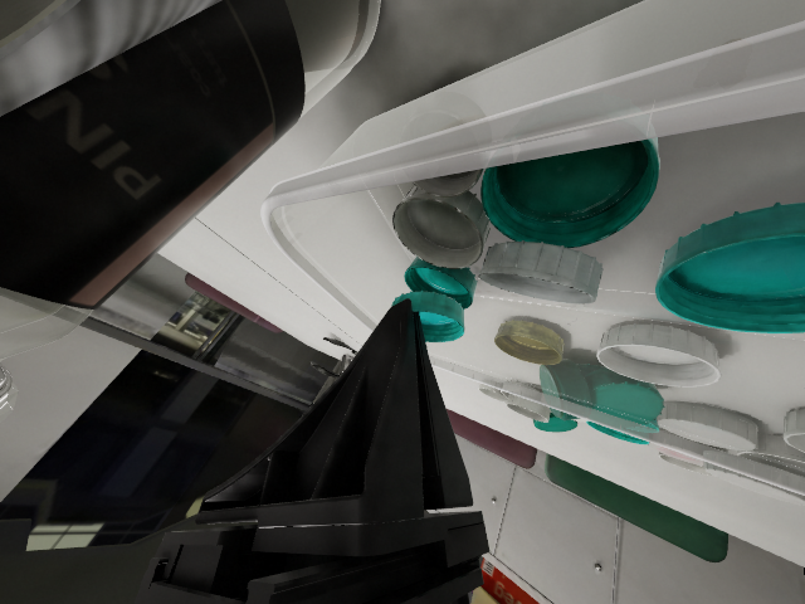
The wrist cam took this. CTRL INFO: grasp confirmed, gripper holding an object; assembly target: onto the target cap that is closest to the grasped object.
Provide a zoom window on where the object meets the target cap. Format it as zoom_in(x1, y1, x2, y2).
zoom_in(380, 230, 530, 380)
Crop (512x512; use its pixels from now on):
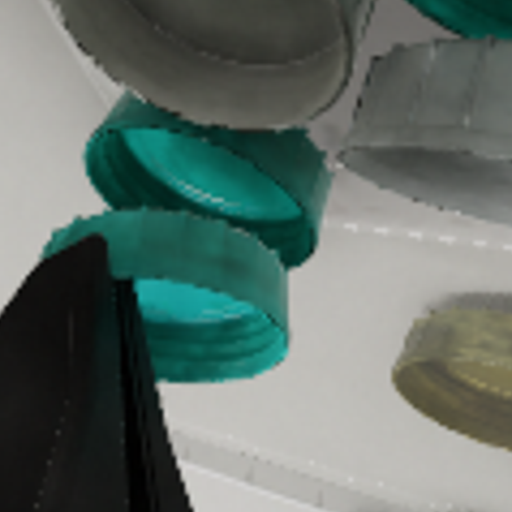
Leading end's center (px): (163, 267)
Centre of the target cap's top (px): (194, 205)
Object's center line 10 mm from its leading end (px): (156, 324)
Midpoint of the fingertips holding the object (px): (79, 260)
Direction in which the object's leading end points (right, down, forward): [0.16, -0.87, 0.47]
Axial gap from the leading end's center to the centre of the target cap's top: 12.6 mm
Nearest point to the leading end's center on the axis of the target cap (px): (164, 267)
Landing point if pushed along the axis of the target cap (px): (193, 205)
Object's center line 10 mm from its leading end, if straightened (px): (138, 320)

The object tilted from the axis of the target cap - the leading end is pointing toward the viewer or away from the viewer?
Away

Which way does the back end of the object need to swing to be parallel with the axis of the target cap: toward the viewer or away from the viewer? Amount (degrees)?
Away, 5.4°
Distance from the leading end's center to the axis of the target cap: 0.2 mm
